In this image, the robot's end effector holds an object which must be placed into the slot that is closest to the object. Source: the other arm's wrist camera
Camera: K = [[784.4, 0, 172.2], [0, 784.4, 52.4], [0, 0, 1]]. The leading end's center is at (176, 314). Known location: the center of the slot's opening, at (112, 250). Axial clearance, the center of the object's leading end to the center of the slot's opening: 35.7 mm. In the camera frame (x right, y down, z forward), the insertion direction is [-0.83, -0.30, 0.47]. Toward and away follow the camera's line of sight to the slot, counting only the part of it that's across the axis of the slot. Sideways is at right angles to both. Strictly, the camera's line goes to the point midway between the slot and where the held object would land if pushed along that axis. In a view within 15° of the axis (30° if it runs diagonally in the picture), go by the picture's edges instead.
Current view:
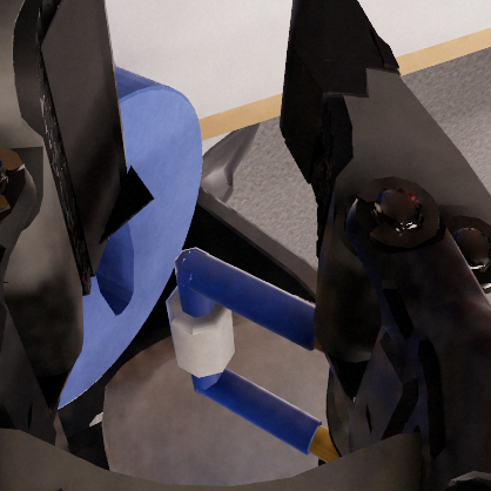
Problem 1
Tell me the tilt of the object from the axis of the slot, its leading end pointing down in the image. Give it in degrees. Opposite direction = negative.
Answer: 0
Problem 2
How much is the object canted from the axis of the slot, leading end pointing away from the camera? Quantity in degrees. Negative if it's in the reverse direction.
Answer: 0
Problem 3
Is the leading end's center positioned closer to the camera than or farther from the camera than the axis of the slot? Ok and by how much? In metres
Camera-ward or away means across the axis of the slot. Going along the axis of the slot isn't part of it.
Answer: 0.0128 m closer
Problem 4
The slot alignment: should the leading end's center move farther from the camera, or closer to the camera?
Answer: farther
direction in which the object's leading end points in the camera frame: [-0.83, -0.29, 0.47]
